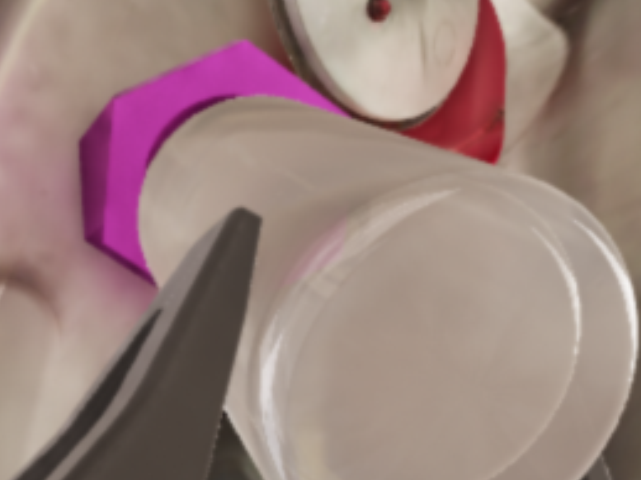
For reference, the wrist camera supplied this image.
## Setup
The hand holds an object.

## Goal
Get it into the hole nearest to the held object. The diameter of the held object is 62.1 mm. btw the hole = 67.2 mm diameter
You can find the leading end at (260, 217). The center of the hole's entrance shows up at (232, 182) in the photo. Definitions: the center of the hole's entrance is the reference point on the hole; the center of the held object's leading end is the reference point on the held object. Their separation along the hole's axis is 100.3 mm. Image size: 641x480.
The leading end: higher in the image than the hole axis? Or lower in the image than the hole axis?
higher
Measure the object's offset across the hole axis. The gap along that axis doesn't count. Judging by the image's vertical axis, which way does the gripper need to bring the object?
Down
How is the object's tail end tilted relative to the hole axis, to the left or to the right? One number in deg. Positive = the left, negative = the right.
0
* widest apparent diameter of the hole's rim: 175 px
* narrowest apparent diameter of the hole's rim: 170 px
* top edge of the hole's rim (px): (231, 94)
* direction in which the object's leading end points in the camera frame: [-0.25, -0.05, 0.97]
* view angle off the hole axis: 13°
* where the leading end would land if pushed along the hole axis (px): (213, 161)
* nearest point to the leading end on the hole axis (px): (287, 247)
